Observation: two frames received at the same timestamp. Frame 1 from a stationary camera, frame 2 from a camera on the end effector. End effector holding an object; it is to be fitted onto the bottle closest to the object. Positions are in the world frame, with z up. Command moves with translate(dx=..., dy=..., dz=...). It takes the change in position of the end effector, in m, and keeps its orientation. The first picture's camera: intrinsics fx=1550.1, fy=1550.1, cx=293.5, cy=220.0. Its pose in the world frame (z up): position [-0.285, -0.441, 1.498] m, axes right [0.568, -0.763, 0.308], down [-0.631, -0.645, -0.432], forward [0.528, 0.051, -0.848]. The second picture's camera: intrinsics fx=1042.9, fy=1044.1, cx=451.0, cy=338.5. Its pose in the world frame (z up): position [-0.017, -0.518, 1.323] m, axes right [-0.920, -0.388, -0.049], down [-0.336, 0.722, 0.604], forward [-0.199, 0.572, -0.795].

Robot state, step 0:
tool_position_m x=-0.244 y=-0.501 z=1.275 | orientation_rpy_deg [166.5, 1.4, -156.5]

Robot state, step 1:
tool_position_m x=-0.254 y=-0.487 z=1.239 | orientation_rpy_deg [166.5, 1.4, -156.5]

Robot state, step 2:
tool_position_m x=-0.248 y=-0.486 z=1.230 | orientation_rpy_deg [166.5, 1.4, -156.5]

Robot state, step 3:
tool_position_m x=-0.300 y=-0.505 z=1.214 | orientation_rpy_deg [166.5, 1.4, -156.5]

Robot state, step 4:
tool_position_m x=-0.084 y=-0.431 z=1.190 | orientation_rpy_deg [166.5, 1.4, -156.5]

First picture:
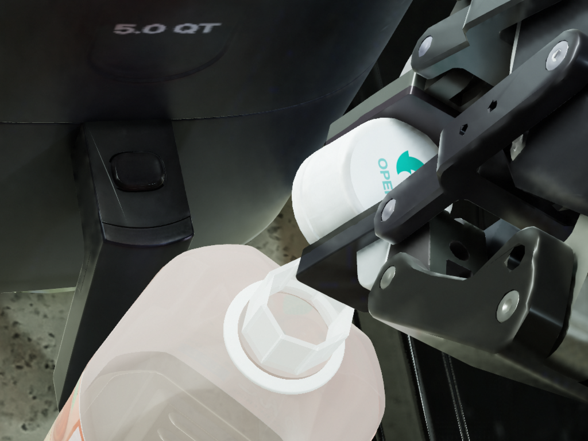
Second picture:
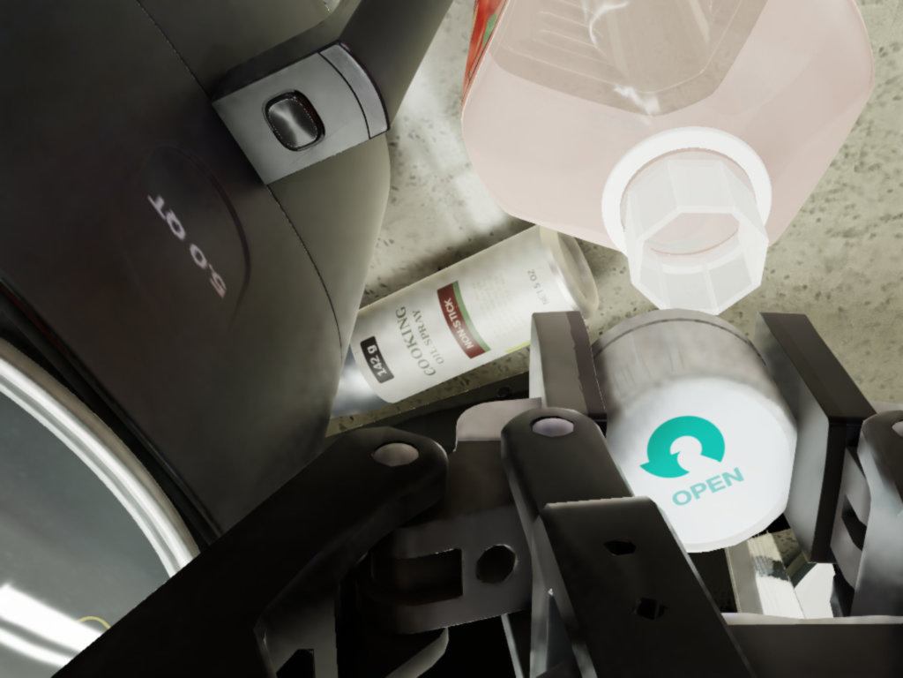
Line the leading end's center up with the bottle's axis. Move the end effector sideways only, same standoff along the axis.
translate(dx=-0.007, dy=-0.007, dz=0.000)
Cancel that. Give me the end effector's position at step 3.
x=-0.300 y=-0.505 z=1.214
